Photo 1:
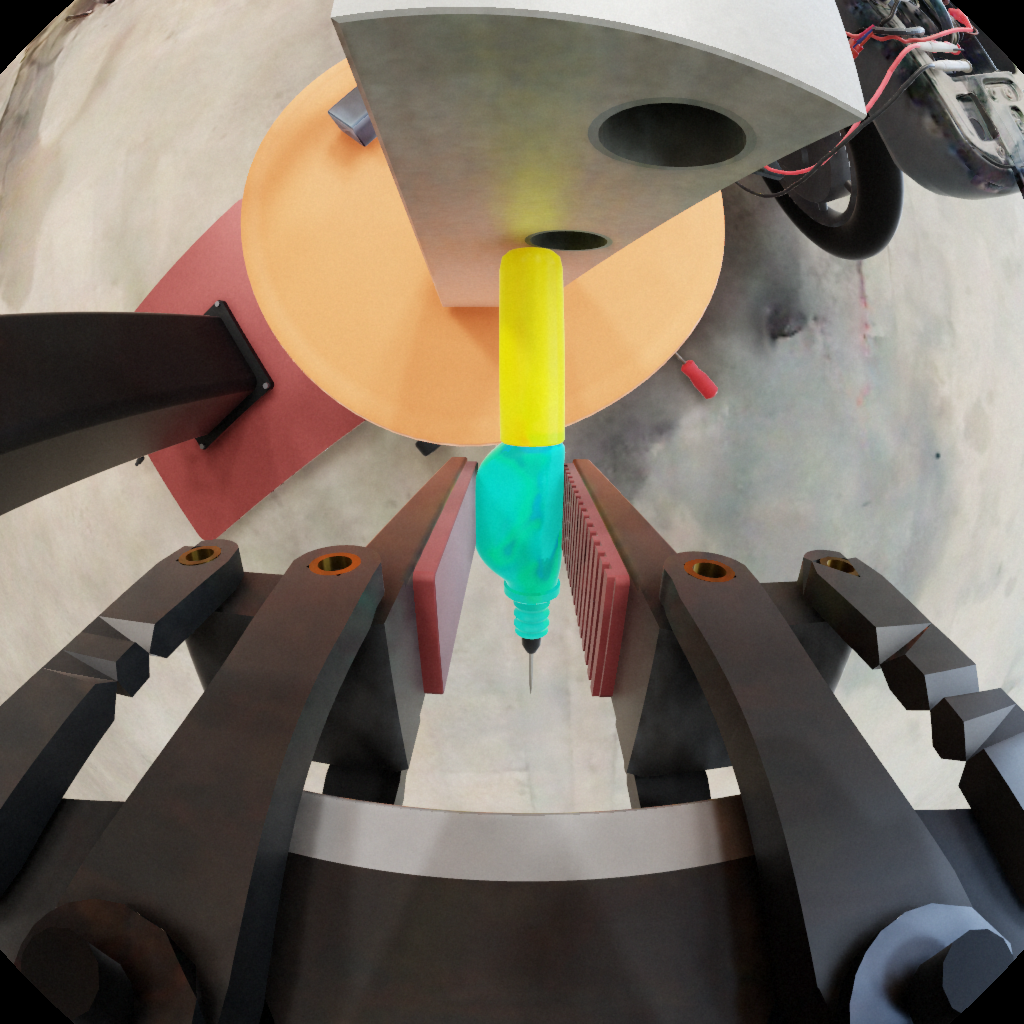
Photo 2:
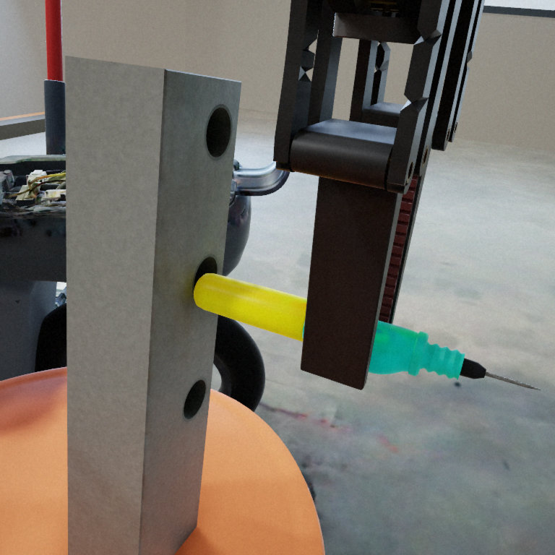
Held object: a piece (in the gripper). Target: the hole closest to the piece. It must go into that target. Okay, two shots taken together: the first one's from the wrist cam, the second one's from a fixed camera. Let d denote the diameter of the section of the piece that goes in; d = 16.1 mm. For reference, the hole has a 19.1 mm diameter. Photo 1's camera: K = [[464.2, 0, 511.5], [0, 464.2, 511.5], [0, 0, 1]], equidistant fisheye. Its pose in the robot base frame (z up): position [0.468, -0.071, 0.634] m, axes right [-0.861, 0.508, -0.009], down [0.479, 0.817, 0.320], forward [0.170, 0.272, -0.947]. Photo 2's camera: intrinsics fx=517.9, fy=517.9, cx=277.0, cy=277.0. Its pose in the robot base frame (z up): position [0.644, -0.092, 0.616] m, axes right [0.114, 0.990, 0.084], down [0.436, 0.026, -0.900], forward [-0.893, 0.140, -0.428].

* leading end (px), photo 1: [530, 249]
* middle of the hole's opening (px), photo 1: [568, 241]
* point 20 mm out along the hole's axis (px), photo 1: [568, 317]
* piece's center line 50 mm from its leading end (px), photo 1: [532, 444]
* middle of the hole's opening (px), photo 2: [205, 278]
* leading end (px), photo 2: [199, 288]
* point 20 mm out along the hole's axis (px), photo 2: [246, 289]
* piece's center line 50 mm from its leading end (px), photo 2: [311, 321]
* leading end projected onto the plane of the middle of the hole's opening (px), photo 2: [194, 287]
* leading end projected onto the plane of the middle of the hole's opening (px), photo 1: [530, 240]

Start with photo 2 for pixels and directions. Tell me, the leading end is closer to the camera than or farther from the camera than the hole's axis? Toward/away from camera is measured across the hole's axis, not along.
closer

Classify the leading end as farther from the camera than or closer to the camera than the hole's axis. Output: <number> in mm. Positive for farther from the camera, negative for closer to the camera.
-8

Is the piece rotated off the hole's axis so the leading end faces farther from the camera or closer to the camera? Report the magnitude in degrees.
closer, 1 degree

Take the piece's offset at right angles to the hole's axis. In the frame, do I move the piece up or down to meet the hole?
up

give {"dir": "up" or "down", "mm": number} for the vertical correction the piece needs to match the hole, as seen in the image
{"dir": "up", "mm": 5}

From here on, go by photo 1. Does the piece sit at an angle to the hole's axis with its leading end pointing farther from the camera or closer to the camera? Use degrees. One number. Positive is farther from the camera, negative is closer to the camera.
-1

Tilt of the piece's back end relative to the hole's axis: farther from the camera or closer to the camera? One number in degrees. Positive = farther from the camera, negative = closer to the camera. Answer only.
1
